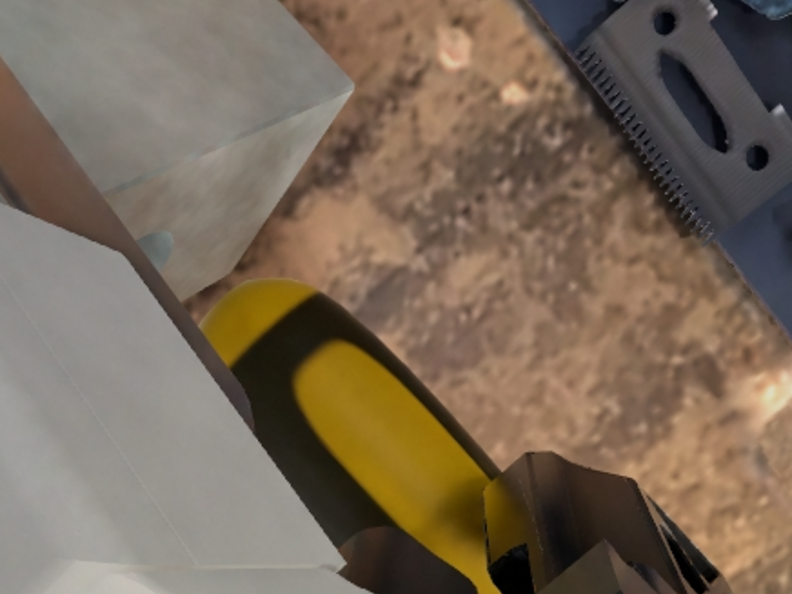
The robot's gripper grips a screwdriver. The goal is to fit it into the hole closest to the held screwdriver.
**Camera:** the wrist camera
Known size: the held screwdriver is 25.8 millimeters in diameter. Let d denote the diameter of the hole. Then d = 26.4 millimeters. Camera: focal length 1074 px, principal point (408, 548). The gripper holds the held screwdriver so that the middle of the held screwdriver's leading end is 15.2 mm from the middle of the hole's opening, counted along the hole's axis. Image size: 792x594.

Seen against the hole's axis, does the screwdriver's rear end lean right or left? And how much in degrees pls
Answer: 1 degree left
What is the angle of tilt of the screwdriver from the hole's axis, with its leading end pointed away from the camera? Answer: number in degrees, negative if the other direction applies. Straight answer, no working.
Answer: -1
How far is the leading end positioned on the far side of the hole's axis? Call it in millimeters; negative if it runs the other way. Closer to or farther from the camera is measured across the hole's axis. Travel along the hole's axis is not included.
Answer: -14.9
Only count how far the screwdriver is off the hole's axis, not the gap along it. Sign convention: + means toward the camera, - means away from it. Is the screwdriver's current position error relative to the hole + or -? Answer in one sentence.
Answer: The error is +.
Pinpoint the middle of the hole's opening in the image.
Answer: (109, 294)
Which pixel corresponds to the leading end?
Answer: (219, 299)
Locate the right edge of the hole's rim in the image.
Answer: (172, 234)
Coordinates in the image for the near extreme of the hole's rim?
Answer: (87, 276)
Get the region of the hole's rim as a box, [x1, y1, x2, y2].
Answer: [41, 231, 173, 355]
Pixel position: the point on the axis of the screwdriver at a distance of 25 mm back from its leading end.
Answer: (342, 431)
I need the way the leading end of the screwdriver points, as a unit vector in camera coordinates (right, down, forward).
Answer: [-0.68, -0.73, -0.08]
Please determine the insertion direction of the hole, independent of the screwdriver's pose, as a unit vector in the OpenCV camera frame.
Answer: [-0.69, -0.72, -0.07]
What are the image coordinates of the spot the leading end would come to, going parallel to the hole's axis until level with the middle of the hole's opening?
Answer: (142, 219)
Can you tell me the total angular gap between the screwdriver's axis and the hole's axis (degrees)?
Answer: 1
